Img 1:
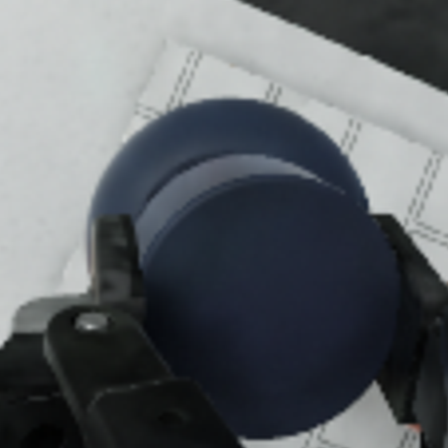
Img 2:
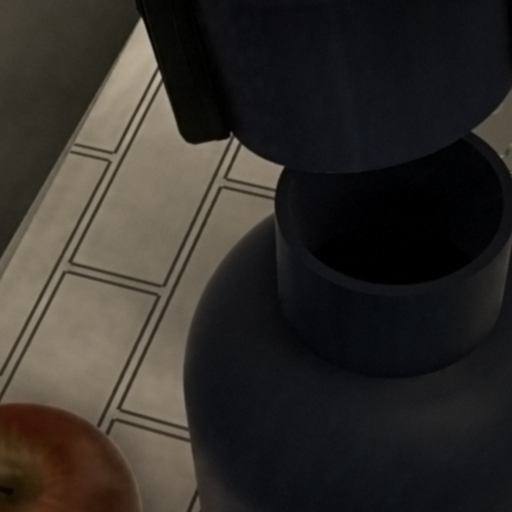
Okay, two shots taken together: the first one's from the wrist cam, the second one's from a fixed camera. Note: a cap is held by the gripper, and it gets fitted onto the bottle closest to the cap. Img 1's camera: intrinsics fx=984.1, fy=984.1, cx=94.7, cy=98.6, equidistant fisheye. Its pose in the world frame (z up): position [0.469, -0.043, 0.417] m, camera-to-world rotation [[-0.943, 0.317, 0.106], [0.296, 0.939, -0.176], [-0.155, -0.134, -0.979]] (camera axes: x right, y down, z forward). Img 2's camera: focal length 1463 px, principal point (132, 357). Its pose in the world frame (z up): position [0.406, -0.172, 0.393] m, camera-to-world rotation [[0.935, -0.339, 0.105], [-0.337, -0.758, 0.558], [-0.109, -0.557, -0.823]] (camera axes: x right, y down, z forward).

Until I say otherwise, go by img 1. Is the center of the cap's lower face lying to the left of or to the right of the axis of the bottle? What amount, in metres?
Right, 0.0038 m

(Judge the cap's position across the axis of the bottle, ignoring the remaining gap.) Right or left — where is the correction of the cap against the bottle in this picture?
Left

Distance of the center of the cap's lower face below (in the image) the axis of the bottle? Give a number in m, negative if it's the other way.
0.0051

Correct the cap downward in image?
No

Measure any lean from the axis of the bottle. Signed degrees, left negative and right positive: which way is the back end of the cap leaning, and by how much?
+9°

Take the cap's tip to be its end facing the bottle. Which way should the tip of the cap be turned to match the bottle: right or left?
Right

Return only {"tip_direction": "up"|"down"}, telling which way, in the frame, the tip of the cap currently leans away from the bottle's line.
{"tip_direction": "up"}

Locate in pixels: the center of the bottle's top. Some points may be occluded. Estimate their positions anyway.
(224, 242)

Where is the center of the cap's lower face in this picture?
(242, 272)

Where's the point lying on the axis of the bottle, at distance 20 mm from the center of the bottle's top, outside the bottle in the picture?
(221, 244)

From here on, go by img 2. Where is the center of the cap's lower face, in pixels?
(368, 79)

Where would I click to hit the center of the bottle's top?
(394, 199)

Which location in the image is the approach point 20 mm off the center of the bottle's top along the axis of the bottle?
(400, 107)

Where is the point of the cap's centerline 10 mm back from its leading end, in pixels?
(356, 20)

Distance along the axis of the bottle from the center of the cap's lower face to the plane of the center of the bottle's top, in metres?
0.0212 m

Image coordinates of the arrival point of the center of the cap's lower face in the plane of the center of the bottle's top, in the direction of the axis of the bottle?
(365, 177)

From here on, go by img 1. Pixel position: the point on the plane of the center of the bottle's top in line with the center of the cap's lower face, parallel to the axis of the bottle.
(243, 267)

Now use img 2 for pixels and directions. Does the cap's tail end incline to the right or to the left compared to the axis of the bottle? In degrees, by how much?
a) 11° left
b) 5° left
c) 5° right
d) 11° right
a

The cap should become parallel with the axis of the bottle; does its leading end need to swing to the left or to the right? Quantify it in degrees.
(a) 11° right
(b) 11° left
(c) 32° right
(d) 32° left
b

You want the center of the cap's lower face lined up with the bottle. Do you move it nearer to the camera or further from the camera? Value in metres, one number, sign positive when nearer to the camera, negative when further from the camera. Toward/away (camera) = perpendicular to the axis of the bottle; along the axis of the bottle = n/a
0.0043
